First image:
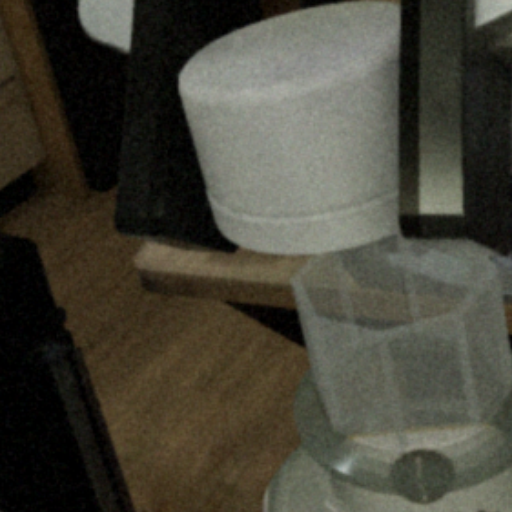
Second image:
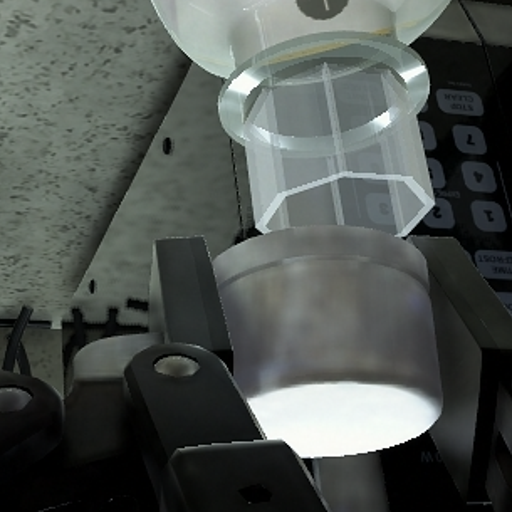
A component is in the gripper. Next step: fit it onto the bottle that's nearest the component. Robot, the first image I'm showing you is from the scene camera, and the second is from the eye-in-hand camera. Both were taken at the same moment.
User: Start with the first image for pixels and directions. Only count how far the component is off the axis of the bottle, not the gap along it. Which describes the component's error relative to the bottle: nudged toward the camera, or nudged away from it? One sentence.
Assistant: It's nudged away from the camera.
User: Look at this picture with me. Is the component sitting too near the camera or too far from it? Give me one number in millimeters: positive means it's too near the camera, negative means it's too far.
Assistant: -4.8 mm
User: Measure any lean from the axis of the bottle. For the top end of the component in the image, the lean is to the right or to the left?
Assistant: left
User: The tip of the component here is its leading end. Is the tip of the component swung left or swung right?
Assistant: It's swung right.
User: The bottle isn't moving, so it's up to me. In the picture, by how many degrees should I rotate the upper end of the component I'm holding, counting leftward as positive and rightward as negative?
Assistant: -3°
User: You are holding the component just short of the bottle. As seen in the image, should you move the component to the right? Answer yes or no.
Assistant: Yes
